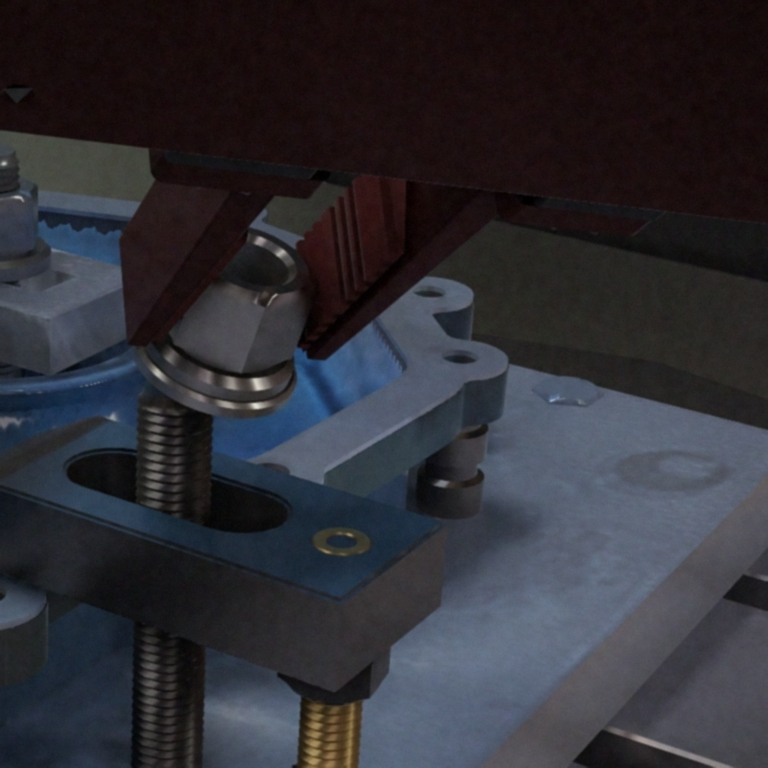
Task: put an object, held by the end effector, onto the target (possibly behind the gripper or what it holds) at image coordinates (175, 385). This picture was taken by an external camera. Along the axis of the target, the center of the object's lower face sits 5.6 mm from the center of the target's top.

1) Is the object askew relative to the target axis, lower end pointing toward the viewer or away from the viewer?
Away
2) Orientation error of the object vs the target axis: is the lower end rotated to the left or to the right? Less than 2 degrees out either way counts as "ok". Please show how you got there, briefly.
Lower end at x=213, y=365
20 mm back along its center line: x=243, y=280
If it were straight, that would be at x=216, y=266
The difference has a component of 27.5 px to the right
At about 5.39 px/mm, that's 27.5 / 5.39 = 5.1 mm
Its upper end leans asin(5.1 / 20) = 15° that way, so its lower end points to the left
=> Left
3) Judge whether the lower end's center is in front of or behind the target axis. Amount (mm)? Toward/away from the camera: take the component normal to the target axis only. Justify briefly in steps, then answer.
Lower end at x=213, y=365, target at x=175, y=385
Gap along the axis ≈ 5.6 mm
Pushed straight on, it lands at x=212, y=393
Its miss has a component of 6.5 px toward the viewer
Scale that way ≈ 2.01 px/mm
Offset = 6.5 / 2.01 = 3.2 mm
=> In front, 3.2 mm
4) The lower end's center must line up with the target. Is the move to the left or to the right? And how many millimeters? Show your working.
Lower end at x=213, y=365, target at x=175, y=385
Gap along the axis ≈ 5.6 mm
Pushed straight on, it lands at x=212, y=393
Its miss has a component of 36.9 px to the right
Scale that way ≈ 5.24 px/mm
Offset = 36.9 / 5.24 = 7.0 mm
=> Left, 7.0 mm
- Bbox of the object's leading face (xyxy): [131, 315, 293, 418]
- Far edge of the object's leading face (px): x=218, y=321
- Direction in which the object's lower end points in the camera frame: [-0.32, 0.79, 0.52]
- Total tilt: 19 degrees
